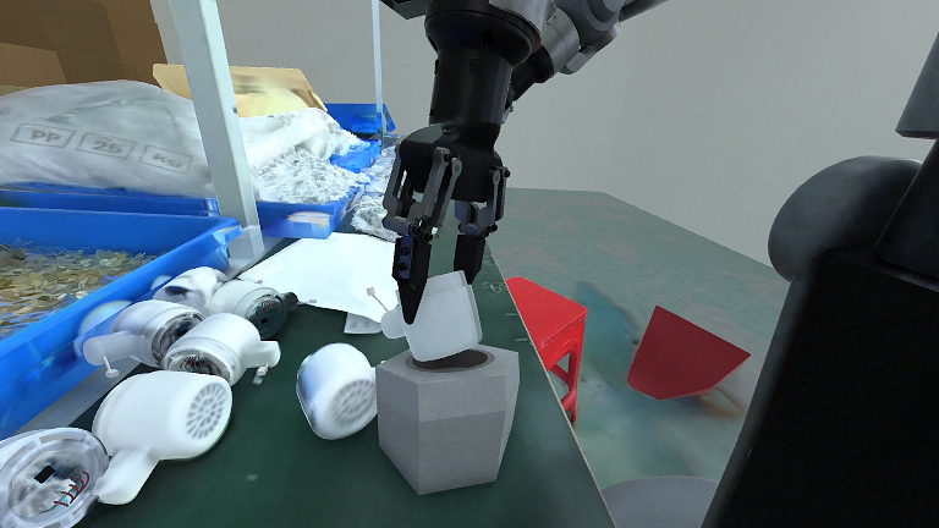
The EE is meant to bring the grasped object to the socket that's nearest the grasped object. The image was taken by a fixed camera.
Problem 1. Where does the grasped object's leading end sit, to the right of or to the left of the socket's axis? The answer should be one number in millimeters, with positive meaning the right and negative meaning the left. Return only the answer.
0

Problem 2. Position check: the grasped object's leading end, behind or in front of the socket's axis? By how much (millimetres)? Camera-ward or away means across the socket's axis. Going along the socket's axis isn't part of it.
Unclear from this view: probably between 7 mm in front and 8 mm behind. A closer look or another angle would help.

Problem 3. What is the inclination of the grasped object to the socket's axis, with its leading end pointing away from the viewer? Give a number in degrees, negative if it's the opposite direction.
-4

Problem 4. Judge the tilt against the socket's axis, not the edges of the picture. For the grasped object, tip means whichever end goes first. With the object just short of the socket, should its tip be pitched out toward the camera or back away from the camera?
Back away from the camera

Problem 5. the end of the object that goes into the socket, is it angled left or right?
right

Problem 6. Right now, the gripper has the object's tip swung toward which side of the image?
Right

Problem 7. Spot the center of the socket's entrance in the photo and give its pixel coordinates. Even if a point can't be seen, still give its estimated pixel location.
(450, 358)

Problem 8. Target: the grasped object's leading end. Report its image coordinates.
(449, 350)

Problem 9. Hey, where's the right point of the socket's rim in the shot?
(487, 356)

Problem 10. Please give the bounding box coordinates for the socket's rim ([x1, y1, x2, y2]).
[411, 349, 488, 370]

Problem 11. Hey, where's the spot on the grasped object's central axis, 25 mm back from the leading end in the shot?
(440, 318)

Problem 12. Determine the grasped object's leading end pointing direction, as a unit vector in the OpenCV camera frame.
[0.29, 0.96, -0.07]

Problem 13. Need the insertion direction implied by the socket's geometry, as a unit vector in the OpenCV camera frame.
[0.04, 1.00, -0.01]

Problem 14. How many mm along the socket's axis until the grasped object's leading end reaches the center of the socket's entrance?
6 mm

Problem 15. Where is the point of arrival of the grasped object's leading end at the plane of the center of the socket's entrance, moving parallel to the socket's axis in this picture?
(450, 358)

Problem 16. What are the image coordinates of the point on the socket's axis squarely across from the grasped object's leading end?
(449, 350)
